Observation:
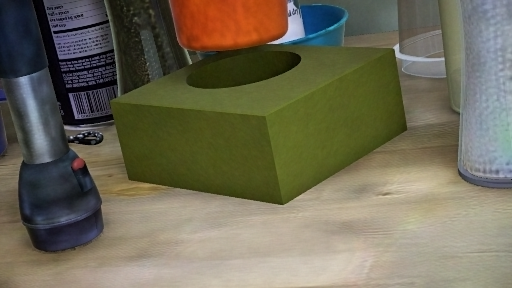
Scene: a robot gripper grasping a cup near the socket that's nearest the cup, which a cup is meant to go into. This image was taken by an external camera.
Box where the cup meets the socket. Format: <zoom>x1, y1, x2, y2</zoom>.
<zoom>140, 0, 360, 220</zoom>
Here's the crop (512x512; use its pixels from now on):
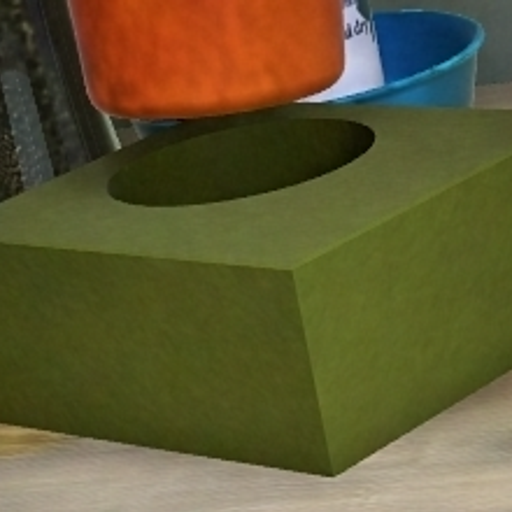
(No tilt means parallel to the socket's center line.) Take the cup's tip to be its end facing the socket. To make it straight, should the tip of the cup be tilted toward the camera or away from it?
The tip should be tilted 5° away from the camera.
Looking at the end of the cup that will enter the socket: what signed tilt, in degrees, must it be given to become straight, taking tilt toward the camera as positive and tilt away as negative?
-5°
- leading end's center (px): (219, 98)
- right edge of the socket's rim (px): (375, 133)
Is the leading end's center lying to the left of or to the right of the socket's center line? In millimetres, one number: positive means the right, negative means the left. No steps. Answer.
-2.1
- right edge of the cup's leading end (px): (339, 82)
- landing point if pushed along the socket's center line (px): (232, 165)
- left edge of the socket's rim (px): (105, 188)
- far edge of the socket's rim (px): (233, 128)
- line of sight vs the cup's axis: 81°
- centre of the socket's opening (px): (240, 160)
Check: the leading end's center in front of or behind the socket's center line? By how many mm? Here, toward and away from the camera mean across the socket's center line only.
Unclear from this view: somewhere between 7.0 mm in front and 4.0 mm behind. A closer look or another angle would help.
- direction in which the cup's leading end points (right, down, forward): [0.12, 0.96, 0.24]
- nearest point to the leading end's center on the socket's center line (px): (226, 93)
